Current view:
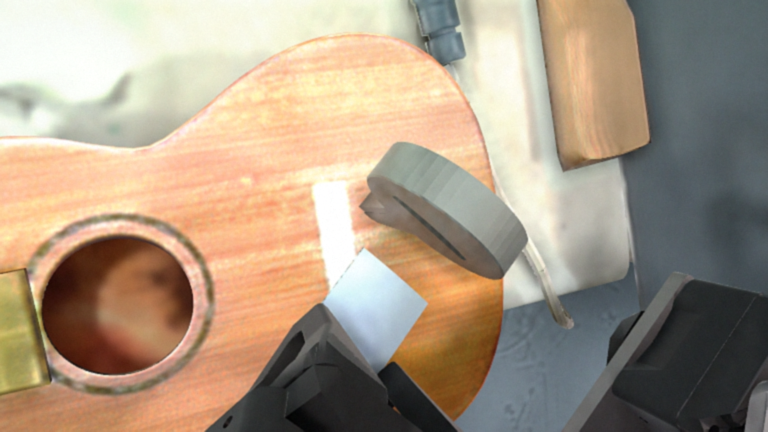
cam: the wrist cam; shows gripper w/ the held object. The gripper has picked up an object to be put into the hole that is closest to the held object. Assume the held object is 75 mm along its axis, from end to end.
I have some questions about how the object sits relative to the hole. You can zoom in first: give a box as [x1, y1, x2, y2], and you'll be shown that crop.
[330, 170, 560, 400]
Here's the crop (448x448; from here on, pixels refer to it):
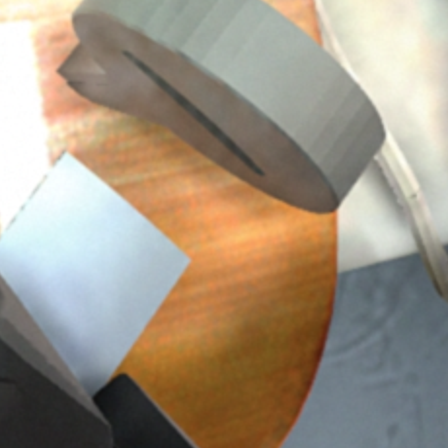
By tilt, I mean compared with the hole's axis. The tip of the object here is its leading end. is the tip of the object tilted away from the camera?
yes
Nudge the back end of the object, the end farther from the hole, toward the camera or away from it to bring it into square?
Away from it
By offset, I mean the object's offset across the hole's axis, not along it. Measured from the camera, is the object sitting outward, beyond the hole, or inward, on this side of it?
Outward
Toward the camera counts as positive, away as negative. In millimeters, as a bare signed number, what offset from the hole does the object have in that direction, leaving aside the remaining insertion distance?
-6
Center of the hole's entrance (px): (198, 115)
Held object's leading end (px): (130, 206)
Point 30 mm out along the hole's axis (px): (102, 243)
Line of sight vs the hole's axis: 78°
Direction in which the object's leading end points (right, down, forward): [0.58, -0.77, 0.25]
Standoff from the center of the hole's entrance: 21 mm
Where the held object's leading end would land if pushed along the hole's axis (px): (194, 120)
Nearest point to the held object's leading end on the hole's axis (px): (132, 204)
